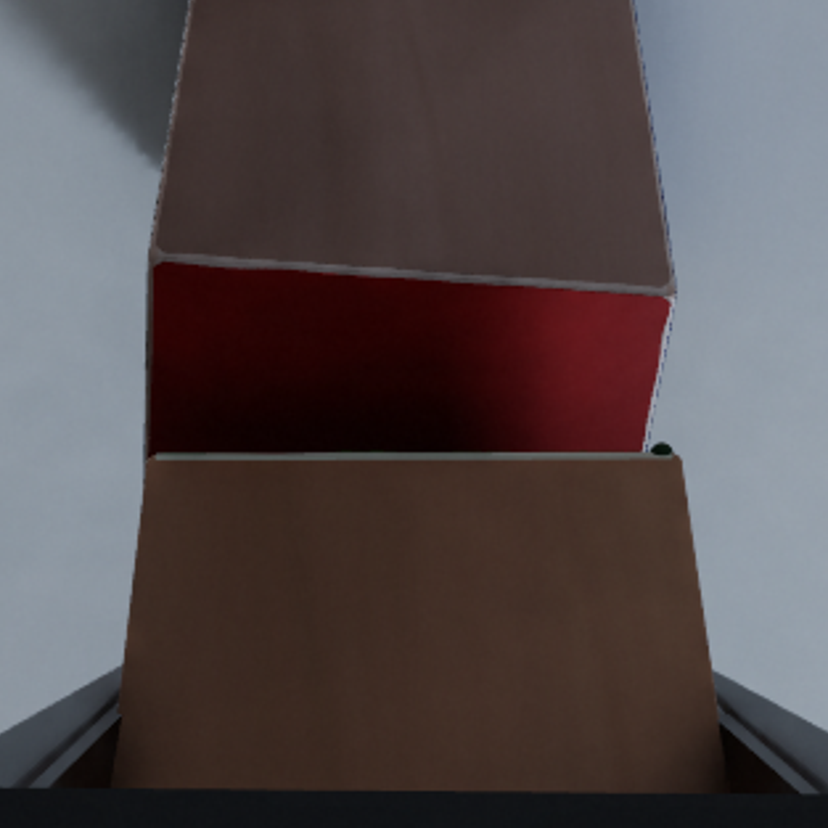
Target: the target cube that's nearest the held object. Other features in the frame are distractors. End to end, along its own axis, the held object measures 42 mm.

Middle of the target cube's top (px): (393, 453)
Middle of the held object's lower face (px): (415, 592)
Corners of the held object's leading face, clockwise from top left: (146, 437), (681, 435), (652, 729), (184, 729)
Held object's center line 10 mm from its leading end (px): (417, 730)
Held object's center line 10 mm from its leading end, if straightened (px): (415, 725)
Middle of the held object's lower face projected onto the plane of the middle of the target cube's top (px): (415, 502)
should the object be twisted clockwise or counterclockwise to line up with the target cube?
clockwise
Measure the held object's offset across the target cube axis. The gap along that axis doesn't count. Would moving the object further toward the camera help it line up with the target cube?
Yes
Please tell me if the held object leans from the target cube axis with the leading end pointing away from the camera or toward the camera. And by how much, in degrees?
4 deg toward
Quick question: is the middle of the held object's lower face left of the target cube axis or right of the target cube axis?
Right
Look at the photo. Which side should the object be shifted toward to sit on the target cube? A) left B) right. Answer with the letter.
A
